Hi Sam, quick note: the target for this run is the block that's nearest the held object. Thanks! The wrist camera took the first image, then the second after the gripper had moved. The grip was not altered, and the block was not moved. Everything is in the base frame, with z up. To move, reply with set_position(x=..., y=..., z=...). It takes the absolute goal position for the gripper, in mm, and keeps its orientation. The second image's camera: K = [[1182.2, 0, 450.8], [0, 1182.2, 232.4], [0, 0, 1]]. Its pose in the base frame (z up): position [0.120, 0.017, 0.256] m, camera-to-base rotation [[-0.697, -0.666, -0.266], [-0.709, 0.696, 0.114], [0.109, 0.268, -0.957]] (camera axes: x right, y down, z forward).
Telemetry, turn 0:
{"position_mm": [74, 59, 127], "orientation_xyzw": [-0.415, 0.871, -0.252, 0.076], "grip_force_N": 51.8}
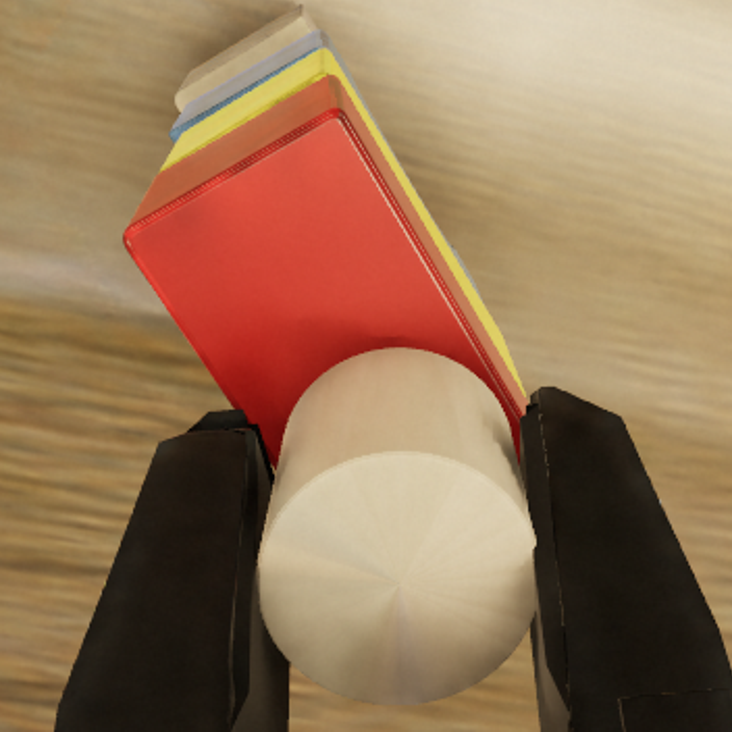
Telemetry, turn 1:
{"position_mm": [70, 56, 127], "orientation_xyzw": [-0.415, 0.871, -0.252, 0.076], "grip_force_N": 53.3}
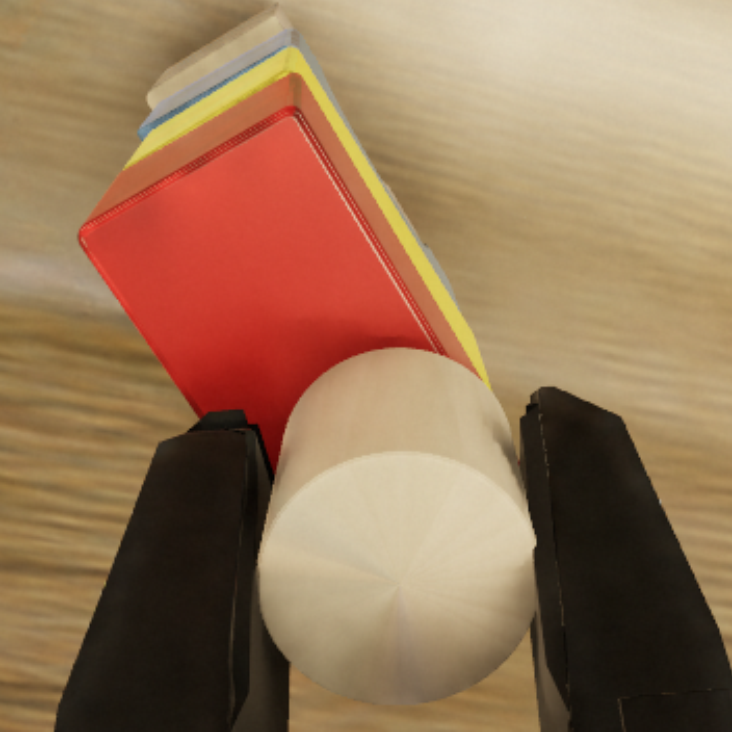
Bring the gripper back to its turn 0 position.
set_position(x=74, y=59, z=127)
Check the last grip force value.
53.3 N
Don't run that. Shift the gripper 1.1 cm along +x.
set_position(x=81, y=56, z=127)
